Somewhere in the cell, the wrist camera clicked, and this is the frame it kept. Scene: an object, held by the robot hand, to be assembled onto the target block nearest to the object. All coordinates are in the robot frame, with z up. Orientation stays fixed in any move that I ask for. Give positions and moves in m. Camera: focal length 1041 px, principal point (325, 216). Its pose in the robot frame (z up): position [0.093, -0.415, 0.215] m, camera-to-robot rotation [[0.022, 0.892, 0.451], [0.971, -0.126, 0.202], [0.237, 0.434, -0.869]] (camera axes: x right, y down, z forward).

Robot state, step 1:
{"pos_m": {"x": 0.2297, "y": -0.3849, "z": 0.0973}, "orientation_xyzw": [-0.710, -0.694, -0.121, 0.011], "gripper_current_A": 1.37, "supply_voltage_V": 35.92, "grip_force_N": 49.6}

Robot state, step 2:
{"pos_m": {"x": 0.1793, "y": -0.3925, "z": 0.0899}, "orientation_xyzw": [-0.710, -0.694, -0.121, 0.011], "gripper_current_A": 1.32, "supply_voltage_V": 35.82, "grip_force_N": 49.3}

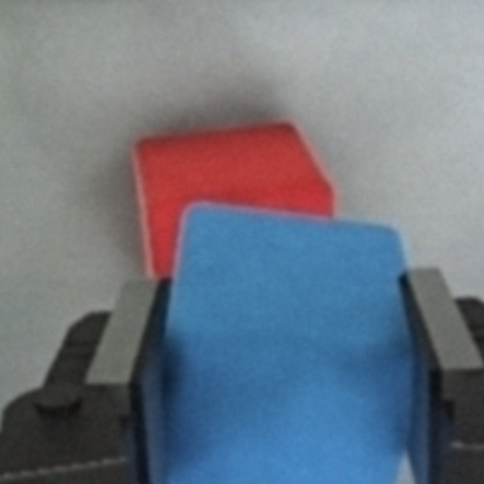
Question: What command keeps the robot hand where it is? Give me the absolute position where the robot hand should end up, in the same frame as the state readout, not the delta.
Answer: {"x": 0.1793, "y": -0.3925, "z": 0.0899}
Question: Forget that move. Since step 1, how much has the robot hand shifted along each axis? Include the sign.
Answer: {"x": -0.0504, "y": -0.0076, "z": -0.0074}
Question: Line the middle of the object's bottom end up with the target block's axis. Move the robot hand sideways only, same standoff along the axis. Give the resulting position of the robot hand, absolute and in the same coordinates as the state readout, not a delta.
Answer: {"x": 0.1929, "y": -0.3926, "z": 0.0899}
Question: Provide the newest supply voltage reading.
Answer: 35.82 V
